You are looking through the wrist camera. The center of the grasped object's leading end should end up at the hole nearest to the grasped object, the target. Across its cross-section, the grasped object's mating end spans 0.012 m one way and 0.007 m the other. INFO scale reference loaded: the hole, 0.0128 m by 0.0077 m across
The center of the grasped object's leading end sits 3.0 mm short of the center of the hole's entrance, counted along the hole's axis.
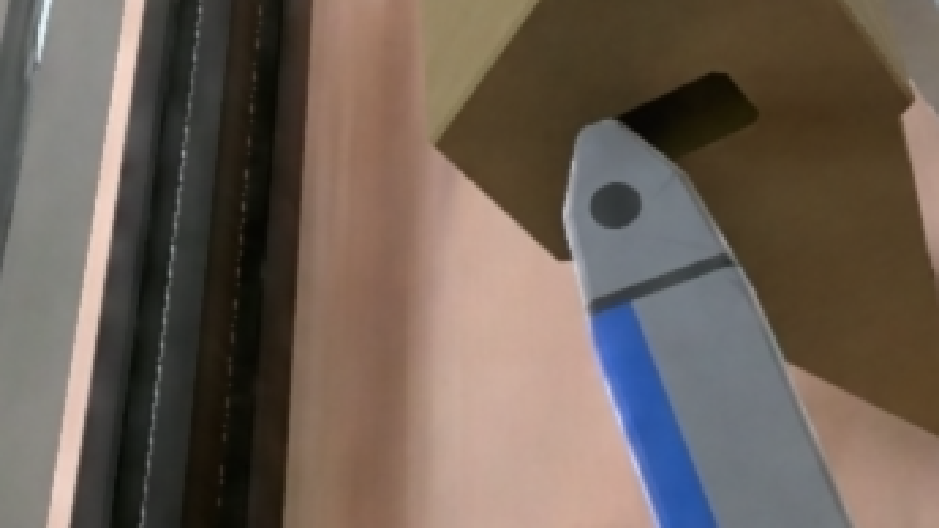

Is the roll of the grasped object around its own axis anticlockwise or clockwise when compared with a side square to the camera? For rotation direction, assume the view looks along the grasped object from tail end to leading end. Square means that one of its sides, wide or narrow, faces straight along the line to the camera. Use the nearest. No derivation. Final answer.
Clockwise
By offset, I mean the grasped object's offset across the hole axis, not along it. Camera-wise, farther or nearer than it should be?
Nearer
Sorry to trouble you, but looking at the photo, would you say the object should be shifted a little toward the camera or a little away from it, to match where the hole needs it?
away
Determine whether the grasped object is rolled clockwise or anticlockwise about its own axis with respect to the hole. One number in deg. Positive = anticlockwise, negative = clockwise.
-21.2
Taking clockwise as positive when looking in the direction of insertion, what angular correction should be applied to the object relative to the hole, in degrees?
-21.2°
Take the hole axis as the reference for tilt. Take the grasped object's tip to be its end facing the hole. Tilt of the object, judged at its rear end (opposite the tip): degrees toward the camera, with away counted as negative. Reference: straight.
-8.3°
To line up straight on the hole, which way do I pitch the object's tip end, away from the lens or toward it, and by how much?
Away from the lens, 8.3°
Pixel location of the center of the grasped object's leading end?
[600, 140]
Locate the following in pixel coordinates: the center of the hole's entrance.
[674, 125]
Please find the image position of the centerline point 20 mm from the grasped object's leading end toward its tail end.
[686, 356]
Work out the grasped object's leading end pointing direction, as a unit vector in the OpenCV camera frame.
[-0.31, -0.76, 0.57]
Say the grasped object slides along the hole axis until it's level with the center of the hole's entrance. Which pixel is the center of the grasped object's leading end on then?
[596, 113]
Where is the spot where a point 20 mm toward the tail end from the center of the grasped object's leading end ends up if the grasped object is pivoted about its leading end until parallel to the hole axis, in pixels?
[631, 350]
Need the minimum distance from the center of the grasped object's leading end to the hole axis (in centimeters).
0.7
